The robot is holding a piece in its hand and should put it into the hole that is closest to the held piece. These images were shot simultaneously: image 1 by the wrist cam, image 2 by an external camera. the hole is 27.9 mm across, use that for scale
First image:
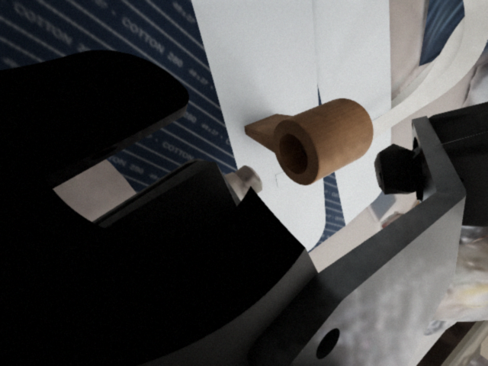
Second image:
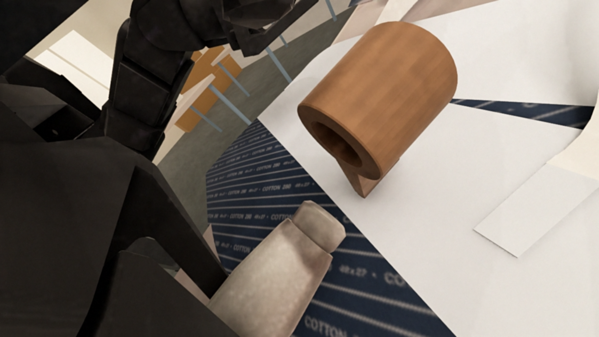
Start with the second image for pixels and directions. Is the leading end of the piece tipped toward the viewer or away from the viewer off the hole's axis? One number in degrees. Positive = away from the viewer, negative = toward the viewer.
+9

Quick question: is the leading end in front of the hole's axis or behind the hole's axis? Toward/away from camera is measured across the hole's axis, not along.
Behind

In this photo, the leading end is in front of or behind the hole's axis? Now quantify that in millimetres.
Behind, 6.0 mm

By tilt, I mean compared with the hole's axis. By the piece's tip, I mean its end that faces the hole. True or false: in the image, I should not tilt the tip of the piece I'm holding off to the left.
True

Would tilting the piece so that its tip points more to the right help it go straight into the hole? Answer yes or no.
yes

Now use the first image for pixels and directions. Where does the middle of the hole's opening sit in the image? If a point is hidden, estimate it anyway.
(291, 154)

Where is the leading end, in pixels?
(254, 176)

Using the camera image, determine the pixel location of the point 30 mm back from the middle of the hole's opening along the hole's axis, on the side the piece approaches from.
(251, 173)

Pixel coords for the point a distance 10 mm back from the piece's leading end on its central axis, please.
(243, 184)

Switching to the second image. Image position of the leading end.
(326, 214)

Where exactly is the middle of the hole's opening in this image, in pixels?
(335, 145)

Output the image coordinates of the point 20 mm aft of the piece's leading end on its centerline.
(297, 252)

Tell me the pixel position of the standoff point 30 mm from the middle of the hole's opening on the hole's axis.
(287, 197)

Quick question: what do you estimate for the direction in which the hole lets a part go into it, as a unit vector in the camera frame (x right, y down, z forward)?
[0.68, -0.74, 0.03]

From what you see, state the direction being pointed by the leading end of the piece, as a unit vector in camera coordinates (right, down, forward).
[0.64, -0.75, 0.20]

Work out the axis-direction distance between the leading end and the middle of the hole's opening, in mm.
24.1 mm

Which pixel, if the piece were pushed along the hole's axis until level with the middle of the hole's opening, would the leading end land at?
(363, 173)

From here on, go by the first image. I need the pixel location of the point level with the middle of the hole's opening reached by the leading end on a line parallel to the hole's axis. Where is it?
(281, 163)

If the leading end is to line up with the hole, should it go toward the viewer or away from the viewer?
Toward

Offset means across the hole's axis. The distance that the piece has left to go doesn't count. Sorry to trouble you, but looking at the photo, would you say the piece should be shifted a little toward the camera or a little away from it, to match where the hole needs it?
toward
